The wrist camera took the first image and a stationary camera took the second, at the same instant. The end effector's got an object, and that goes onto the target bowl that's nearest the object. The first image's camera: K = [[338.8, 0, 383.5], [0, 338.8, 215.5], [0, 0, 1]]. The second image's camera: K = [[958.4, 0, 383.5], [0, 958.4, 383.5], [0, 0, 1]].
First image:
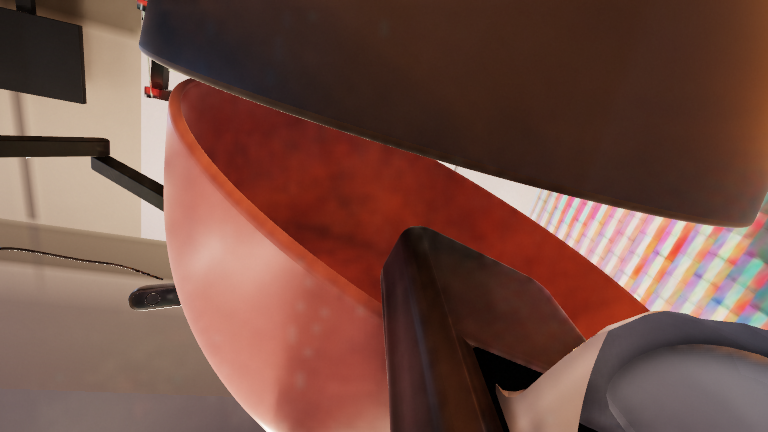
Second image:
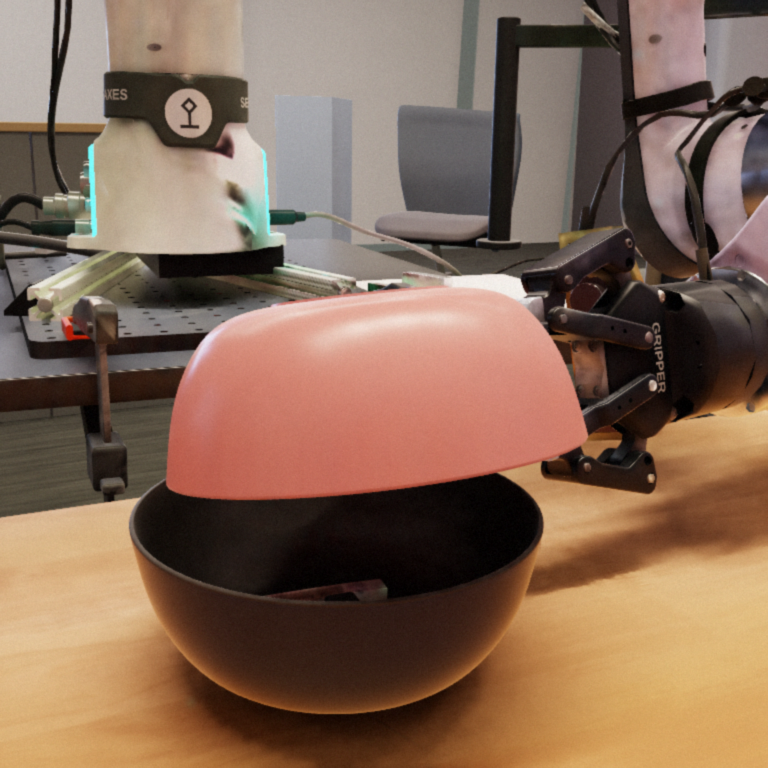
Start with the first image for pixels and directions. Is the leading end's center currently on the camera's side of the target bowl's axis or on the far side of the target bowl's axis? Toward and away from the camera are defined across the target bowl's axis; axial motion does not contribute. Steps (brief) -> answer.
The first image: leading end at (448, 196), target bowl at (434, 118)
The second image: leading end at (377, 455), target bowl at (338, 506)
Let g be the gap along the axis, d the offset away from the first image's camera, and s the offset to the right in the first image
s ≈ 13.4 mm
In the first image it looks 24.0 mm out along the axis: 1.0 g - 0.06 d = 24.0
In the second image it looks 15.9 mm across the axis (right is positive): -0.7 d + 0.72 s = 15.9
Solving: g = 23.5 mm, d = -8.9 mm
Answer: camera's side
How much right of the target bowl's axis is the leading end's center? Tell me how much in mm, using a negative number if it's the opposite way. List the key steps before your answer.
Leading end at (448, 196), target bowl at (434, 118)
Gap along the axis ≈ 23.4 mm
Pushed straight on, it lands at (471, 130)
Its miss has a component of 39.4 px right
Scale that way ≈ 2.94 px/mm
Offset = 39.4 / 2.94 = 13.4 mm
Answer: 13.4
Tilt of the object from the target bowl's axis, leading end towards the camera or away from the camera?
away
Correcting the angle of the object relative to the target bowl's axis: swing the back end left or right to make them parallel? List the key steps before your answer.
Leading end at (448, 196)
50 mm back along its center line: (382, 302)
If it were straight, that would be at (408, 310)
The difference has a component of 27.5 px left
At about 2.51 px/mm, that's 27.5 / 2.51 = 11.0 mm
Its back end leans asin(11.0 / 50) = 13° that way, so its leading end points right
Answer: right
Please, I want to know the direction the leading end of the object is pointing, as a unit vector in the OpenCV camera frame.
[0.47, -0.82, -0.32]
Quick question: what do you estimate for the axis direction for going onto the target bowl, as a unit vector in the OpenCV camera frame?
[0.26, -0.90, -0.36]
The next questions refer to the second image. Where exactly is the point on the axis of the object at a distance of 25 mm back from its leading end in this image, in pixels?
(370, 395)
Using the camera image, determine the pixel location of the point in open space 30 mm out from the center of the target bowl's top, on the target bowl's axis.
(338, 438)
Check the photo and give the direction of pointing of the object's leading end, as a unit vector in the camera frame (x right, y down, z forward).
[0.11, 0.99, 0.06]
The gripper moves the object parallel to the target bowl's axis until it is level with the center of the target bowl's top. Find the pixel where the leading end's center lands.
(376, 509)
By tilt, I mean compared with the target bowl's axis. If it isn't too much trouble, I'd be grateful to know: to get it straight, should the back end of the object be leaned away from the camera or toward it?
Toward
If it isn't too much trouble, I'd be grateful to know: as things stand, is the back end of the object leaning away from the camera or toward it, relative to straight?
Away
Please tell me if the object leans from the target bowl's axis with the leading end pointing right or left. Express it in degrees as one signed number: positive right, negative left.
7
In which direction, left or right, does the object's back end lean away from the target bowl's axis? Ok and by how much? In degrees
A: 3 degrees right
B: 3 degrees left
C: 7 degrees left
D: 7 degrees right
C
